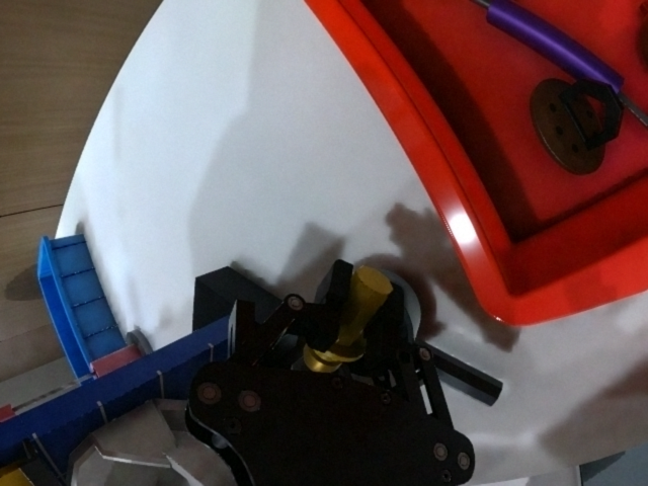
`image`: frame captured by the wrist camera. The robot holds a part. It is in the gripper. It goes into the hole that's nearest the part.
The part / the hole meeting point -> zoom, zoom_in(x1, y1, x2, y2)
zoom_in(260, 210, 480, 430)
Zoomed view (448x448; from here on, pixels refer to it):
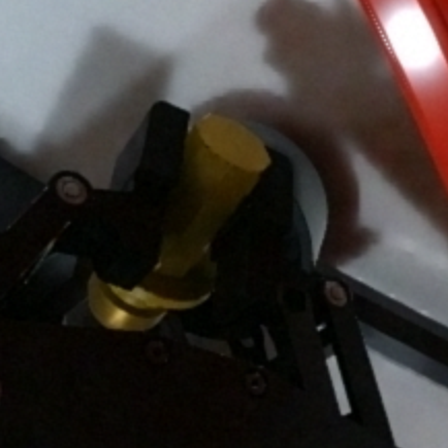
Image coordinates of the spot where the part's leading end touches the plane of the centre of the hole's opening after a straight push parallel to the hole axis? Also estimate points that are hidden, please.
x=110, y=330
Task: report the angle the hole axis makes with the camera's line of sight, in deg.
47°
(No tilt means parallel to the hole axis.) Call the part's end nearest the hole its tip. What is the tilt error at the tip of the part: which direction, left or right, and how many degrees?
Left, 12°
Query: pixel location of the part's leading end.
x=118, y=307
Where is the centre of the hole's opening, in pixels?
x=129, y=334
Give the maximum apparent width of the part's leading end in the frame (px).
70 px
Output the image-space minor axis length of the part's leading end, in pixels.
49 px
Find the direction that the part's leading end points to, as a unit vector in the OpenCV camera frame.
[-0.42, 0.78, 0.46]
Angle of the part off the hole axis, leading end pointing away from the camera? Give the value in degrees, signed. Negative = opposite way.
+5
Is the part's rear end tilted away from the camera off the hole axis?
no
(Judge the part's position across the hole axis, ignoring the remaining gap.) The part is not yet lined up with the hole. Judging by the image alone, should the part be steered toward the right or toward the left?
Toward the right
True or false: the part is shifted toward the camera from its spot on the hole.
True
